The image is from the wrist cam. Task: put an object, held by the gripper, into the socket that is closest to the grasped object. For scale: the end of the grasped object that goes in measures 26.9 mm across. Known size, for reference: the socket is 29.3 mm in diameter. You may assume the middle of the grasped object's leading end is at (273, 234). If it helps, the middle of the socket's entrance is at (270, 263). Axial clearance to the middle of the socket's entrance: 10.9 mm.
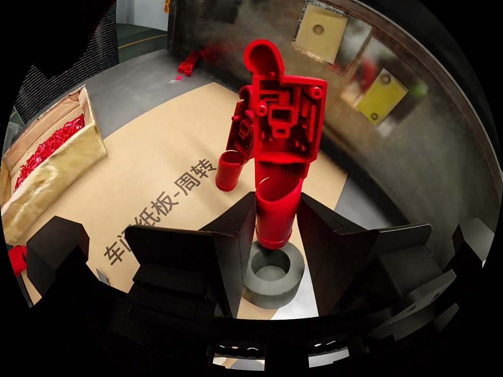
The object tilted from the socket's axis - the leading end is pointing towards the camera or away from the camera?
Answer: away

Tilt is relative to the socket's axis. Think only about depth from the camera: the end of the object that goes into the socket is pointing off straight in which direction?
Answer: Away from the camera

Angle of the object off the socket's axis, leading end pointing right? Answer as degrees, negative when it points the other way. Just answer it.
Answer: -4

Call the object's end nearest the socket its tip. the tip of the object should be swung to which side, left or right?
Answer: right

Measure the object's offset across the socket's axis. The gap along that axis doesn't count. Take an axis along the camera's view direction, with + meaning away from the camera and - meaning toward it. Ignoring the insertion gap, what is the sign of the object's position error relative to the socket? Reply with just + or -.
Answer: +

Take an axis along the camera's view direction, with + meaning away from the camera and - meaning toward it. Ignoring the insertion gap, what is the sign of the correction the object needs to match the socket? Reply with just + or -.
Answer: -

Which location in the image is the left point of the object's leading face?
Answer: (256, 234)

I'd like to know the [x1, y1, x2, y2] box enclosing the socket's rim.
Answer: [251, 247, 290, 281]

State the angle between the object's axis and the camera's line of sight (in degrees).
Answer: 33 degrees

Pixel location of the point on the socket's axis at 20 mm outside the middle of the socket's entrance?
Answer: (270, 248)

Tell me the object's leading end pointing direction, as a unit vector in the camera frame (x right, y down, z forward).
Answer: [0.03, 0.75, 0.66]

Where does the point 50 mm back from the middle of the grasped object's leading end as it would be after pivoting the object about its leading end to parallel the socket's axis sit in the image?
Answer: (272, 179)

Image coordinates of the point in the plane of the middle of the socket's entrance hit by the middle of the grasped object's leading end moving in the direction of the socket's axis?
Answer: (273, 243)

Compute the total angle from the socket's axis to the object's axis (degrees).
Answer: 7 degrees
